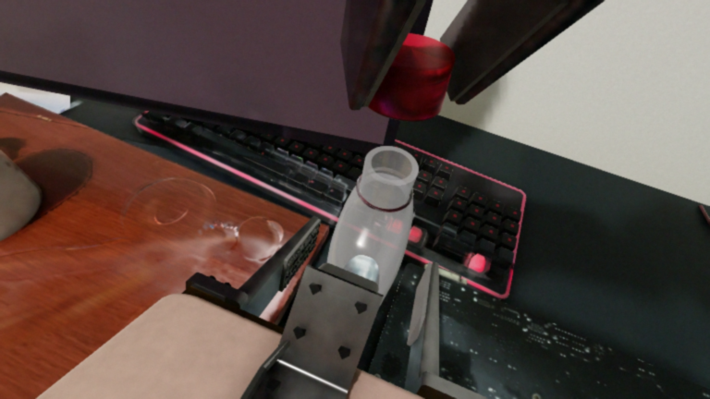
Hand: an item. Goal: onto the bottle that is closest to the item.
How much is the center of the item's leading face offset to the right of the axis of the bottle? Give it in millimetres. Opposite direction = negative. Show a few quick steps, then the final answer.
Lower end at (402, 98), bottle at (391, 164)
Gap along the axis ≈ 34.8 mm
Pushed straight on, it lands at (385, 163)
Its miss has a component of 6.7 px to the left
Scale that way ≈ 2.2 px/mm
Offset = 6.7 / 2.2 = 3.0 mm
Answer: -3.0
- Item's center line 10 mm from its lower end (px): (407, 72)
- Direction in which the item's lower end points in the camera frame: [-0.07, 0.67, 0.74]
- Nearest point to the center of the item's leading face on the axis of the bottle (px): (410, 99)
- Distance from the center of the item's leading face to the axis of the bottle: 3.1 mm
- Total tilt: 5 deg
